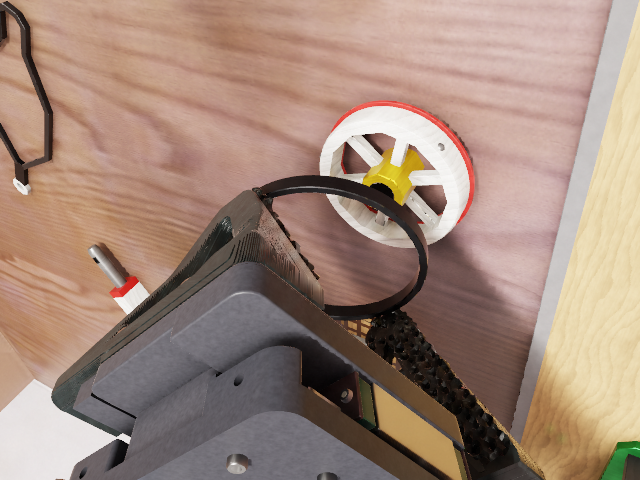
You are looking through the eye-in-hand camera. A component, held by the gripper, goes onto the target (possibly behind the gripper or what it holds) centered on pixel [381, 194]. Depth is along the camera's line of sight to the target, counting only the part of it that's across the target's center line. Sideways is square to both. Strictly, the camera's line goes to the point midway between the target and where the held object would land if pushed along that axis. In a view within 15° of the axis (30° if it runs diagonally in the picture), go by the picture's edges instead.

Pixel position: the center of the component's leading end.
(327,250)

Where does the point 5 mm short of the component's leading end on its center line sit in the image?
(325,260)

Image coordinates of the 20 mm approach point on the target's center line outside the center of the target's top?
(360,222)

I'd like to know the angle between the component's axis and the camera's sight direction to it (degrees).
49

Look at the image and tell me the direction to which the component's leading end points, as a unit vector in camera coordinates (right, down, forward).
[0.17, -0.73, 0.66]

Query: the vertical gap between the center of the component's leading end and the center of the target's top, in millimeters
44.8

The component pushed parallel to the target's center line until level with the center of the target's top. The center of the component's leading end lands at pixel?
(379,183)

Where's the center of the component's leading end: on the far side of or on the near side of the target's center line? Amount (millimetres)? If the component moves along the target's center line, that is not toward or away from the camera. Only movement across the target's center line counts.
4.4 mm to the near side

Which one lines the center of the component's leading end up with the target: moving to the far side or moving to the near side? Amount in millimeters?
4.4 mm to the far side

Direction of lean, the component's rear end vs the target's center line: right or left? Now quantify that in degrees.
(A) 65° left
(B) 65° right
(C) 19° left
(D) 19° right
D

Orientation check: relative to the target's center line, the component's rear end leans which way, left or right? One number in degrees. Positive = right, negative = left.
19

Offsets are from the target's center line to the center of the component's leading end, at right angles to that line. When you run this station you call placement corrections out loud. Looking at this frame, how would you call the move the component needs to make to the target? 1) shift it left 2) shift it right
2
